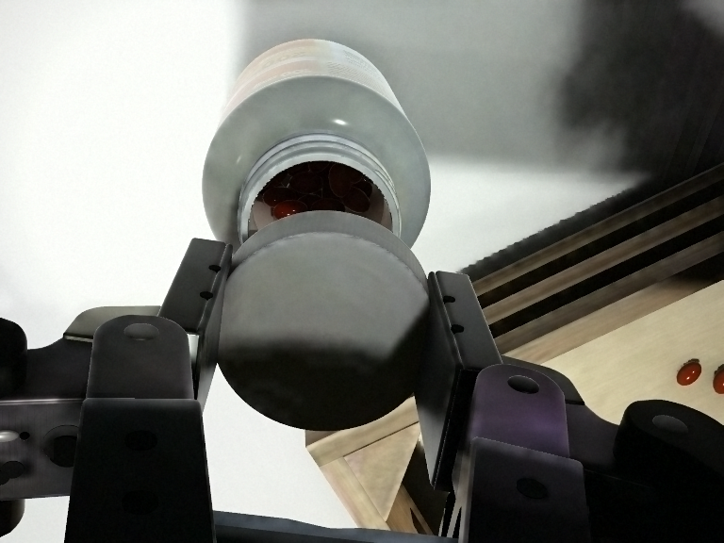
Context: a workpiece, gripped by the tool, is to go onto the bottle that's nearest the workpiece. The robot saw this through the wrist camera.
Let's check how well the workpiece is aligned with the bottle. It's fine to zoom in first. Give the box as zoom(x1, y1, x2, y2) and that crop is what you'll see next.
zoom(150, 100, 510, 460)
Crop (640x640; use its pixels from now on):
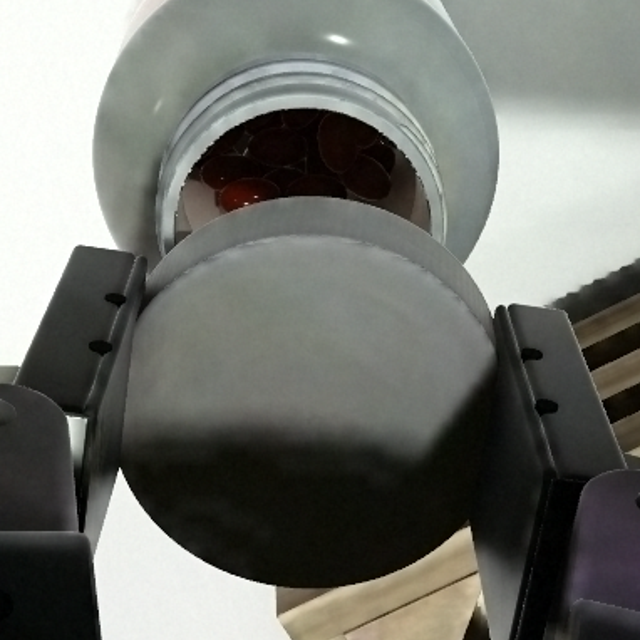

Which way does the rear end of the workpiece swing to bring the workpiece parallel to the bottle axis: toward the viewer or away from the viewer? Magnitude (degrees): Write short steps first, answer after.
If it were straight, the workpiece would be seen about 26° from end-on
It's seen about 26° from end-on
Its rear end leans 26 - 26 = 0°
Answer: 0 degrees

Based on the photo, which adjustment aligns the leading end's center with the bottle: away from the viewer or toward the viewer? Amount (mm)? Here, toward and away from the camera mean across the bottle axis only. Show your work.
Leading end at [311, 375], bottle at [303, 232]
Gap along the axis ≈ 28.1 mm
Pushed straight on, it lands at [303, 273]
Its miss has a component of 41.2 px away from the viewer
Scale that way ≈ 7.61 px/mm
Offset = 41.2 / 7.61 = 5.4 mm
Answer: Toward, 5.4 mm

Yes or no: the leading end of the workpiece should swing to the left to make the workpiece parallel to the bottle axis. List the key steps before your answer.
Leading end at [311, 375]
10 mm back along its center line: [309, 419]
If it were straight, that would be at [315, 419]
The difference has a component of 5.8 px to the left
At about 10.08 px/mm, that's 5.8 / 10.08 = 0.6 mm
Its rear end leans asin(0.6 / 10) = 3° that way, so its leading end points to the right
Answer: Yes
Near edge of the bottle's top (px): [292, 93]
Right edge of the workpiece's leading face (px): [501, 364]
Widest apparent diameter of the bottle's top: 284 px
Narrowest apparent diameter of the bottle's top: 263 px
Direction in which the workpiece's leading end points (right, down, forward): [-0.02, -0.40, 0.92]
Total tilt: 3 degrees
